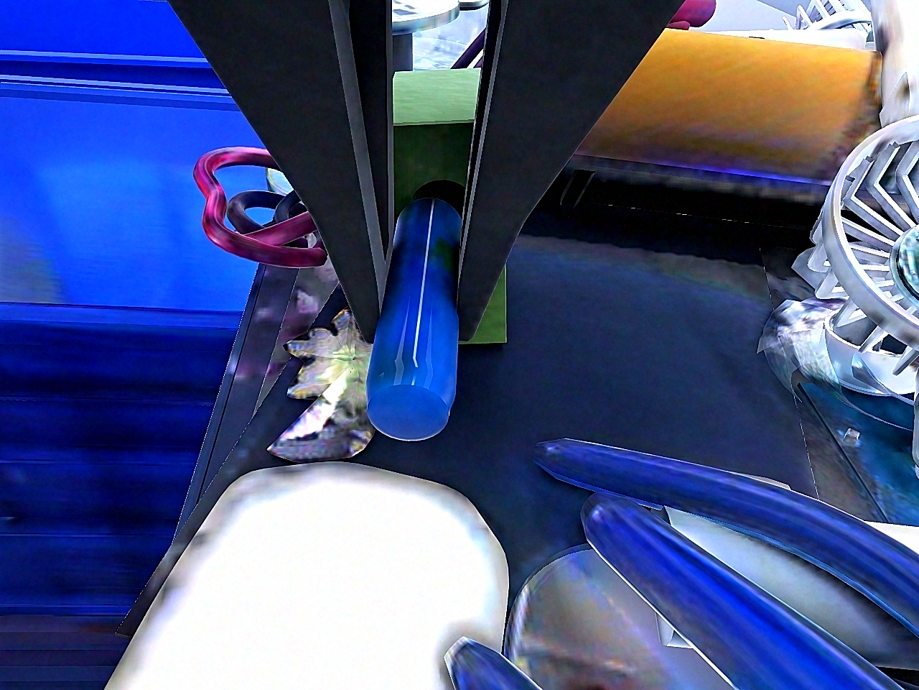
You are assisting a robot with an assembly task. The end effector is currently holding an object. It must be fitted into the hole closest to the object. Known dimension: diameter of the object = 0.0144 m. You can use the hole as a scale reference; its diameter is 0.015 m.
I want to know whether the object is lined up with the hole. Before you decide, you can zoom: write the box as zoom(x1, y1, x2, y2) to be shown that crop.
zoom(290, 130, 540, 380)
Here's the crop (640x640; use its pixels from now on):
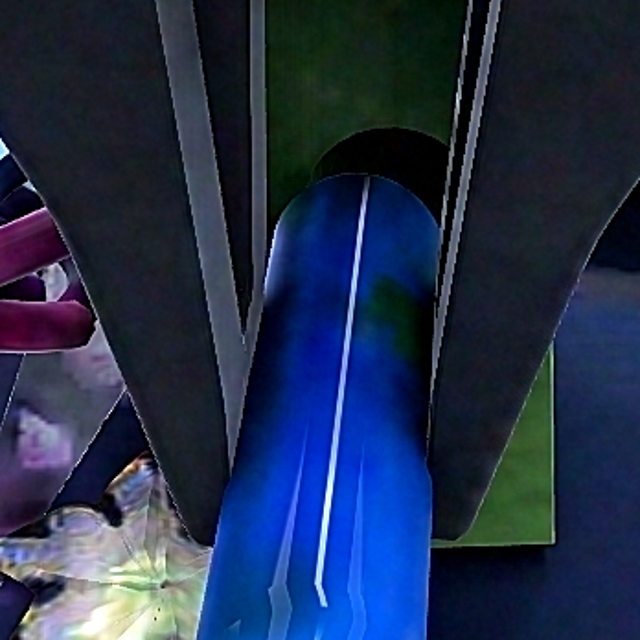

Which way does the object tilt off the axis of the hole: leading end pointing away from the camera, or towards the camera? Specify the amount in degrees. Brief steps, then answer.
Leading end at (359, 239)
30 mm back along its center line: (335, 456)
If it were straight, that would be at (340, 432)
The difference has a component of 25.8 px away from the camera
At about 11.75 px/mm, that's 25.8 / 11.75 = 2.2 mm
Its tail end leans asin(2.2 / 30) = 4° that way, so its leading end points towards the camera
Final answer: 4 degrees towards

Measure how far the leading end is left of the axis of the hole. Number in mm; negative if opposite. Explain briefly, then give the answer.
Leading end at (359, 239), hole at (392, 211)
Gap along the axis ≈ 1.7 mm
Pushed straight in, it lands at (360, 230)
Its miss has a component of 29.6 px left
Scale that way ≈ 11.75 px/mm
Offset = 29.6 / 11.75 = 2.5 mm
Final answer: 2.5

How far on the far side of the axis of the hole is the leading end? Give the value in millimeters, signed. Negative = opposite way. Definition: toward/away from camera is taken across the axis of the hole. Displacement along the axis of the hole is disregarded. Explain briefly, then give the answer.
Leading end at (359, 239), hole at (392, 211)
Gap along the axis ≈ 1.7 mm
Pushed straight in, it lands at (360, 230)
Its miss has a component of 21.9 px away from the camera
Scale that way ≈ 10.73 px/mm
Offset = 21.9 / 10.73 = 2.0 mm
Final answer: 2.0

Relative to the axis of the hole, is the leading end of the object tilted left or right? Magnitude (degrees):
0 degrees

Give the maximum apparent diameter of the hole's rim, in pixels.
177

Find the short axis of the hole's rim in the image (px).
161

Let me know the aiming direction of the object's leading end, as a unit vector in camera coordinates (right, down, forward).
[0.03, -0.65, 0.76]

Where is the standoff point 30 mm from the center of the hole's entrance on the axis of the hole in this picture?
(379, 397)

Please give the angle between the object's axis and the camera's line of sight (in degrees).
31
